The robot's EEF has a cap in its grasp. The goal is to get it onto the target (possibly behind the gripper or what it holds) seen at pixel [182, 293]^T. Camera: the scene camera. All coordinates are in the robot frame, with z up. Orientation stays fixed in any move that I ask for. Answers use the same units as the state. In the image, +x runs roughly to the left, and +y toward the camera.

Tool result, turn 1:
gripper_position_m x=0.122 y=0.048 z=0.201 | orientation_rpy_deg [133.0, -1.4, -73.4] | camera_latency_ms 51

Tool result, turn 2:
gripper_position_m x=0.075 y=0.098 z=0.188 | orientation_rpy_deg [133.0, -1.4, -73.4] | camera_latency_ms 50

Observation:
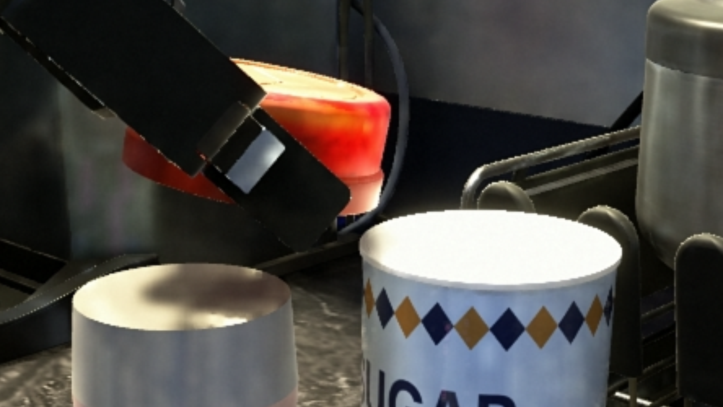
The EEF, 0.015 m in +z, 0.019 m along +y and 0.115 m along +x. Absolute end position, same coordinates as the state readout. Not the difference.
x=0.190 y=0.117 z=0.203
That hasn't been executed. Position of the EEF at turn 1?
x=0.122 y=0.048 z=0.201
